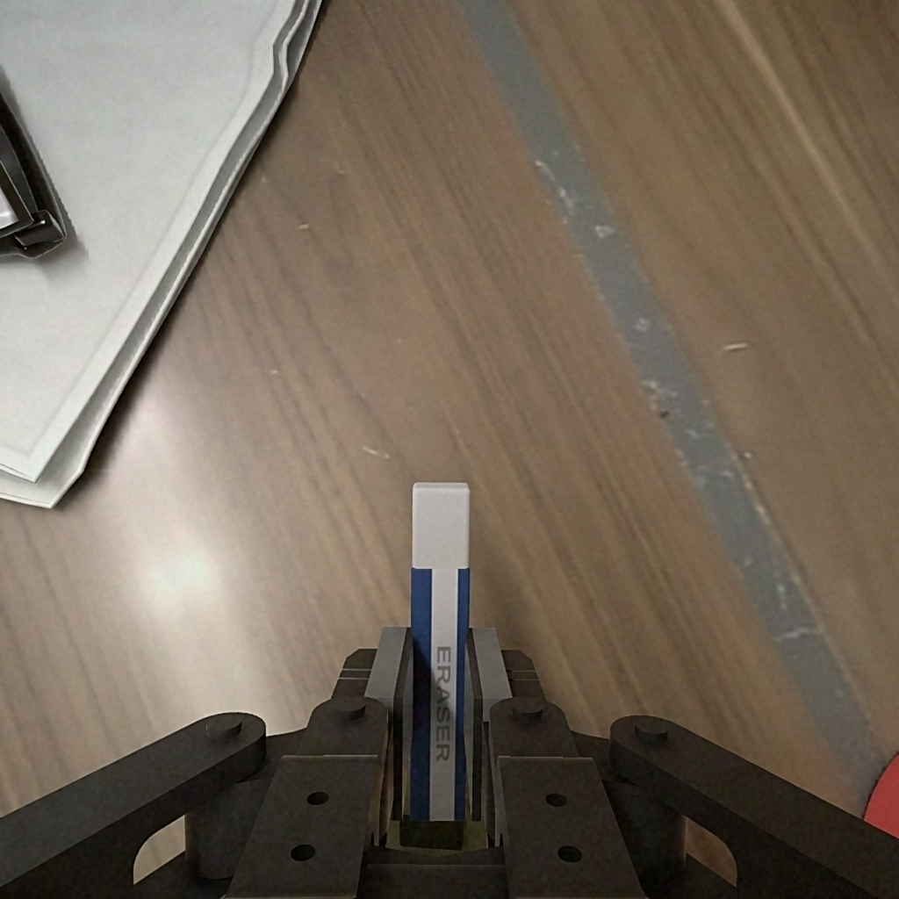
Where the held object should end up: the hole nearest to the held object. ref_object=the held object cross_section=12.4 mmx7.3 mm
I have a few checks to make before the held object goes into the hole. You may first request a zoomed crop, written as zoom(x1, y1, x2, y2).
zoom(300, 599, 600, 899)
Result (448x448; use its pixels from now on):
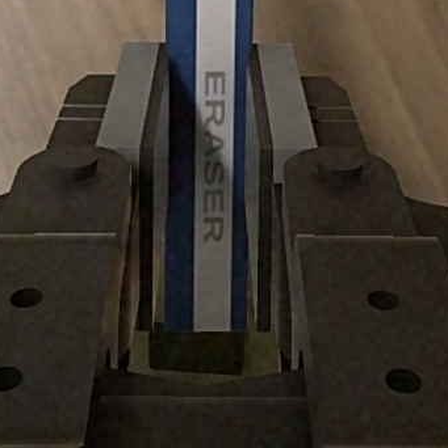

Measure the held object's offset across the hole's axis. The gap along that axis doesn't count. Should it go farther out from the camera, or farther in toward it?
Farther in toward the camera, 1.9 mm.

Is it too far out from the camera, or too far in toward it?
Too far out from the camera, 1.9 mm.

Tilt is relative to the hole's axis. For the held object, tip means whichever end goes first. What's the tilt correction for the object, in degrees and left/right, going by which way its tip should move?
7° left

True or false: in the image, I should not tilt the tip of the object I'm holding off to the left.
False

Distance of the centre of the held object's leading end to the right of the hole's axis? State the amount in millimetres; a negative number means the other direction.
+0.1

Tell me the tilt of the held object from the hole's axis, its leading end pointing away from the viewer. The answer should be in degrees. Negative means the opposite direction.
+1

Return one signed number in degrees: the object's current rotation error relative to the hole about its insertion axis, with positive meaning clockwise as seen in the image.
2

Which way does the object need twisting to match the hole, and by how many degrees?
Counterclockwise, 2°

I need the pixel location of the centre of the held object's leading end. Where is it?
(205, 317)

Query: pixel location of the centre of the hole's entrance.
(200, 348)

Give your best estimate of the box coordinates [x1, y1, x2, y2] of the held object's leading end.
[163, 301, 247, 333]

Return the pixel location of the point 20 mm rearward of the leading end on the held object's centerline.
(206, 193)

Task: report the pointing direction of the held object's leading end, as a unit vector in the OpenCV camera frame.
[-0.01, 0.99, 0.14]

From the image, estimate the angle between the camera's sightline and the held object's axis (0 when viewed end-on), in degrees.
54°

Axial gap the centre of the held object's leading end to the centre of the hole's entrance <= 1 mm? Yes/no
No

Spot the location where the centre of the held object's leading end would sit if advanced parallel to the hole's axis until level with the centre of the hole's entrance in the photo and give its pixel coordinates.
(202, 340)
